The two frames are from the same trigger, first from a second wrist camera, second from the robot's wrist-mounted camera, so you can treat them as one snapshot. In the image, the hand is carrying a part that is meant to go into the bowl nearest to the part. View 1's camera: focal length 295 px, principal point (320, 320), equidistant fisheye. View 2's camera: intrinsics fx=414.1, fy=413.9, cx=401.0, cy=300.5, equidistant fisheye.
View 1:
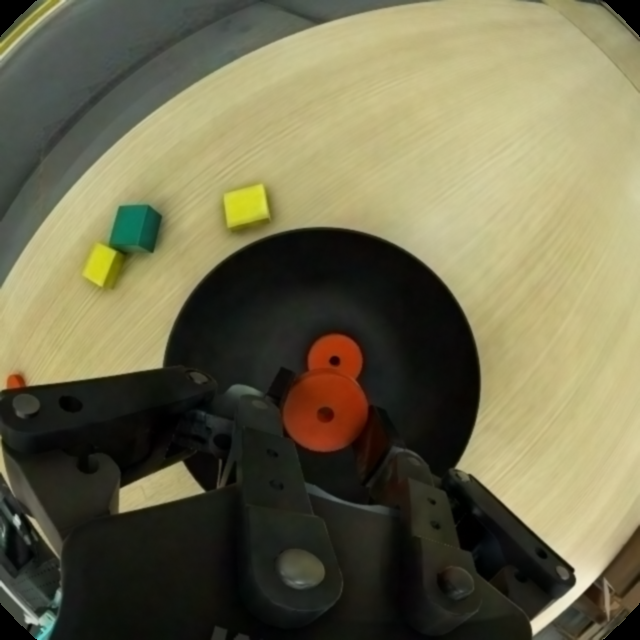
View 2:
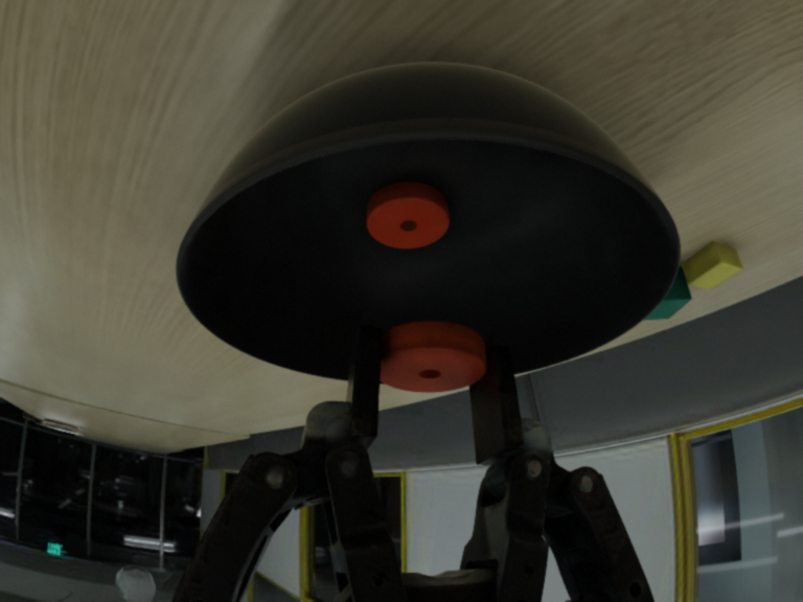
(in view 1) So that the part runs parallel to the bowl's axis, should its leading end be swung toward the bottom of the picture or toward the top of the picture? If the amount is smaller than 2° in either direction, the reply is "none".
Down
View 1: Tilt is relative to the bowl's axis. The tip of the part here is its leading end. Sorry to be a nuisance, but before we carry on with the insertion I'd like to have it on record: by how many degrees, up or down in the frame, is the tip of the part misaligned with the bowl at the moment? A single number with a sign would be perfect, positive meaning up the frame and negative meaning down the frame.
+7°
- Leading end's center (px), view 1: (324, 406)
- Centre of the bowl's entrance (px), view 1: (322, 399)
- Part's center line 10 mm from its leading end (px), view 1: (325, 414)
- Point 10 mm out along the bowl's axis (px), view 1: (323, 404)
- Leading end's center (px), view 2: (429, 346)
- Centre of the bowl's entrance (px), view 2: (431, 325)
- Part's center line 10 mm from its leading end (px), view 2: (429, 373)
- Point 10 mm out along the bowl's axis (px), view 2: (432, 352)
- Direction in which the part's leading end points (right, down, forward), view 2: [0.02, -0.84, 0.54]
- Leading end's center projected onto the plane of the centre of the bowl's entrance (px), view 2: (428, 323)
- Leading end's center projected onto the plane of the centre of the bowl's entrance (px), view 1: (324, 402)
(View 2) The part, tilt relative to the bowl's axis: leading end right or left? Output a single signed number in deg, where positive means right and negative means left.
1
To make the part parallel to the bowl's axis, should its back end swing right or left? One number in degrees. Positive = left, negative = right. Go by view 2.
-1
